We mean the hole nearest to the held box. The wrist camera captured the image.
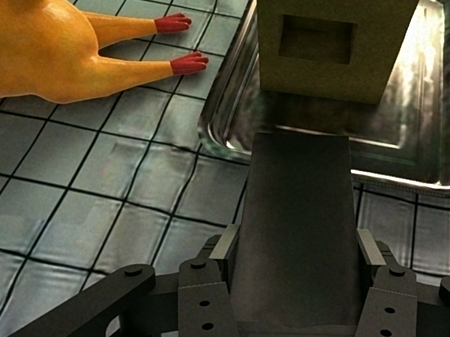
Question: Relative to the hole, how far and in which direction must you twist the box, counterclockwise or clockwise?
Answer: Twist it 3° clockwise.

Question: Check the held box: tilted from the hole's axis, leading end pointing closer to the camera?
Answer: No

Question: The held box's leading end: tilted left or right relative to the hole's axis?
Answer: Left

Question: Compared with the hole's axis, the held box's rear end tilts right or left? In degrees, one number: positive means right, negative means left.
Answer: 3
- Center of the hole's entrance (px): (315,40)
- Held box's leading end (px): (301,154)
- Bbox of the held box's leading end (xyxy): [254, 130, 350, 175]
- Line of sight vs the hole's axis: 38°
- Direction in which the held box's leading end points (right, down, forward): [0.04, -0.78, 0.63]
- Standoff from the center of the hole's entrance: 90 mm
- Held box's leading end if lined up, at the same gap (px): (301,154)
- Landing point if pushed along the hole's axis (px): (315,41)
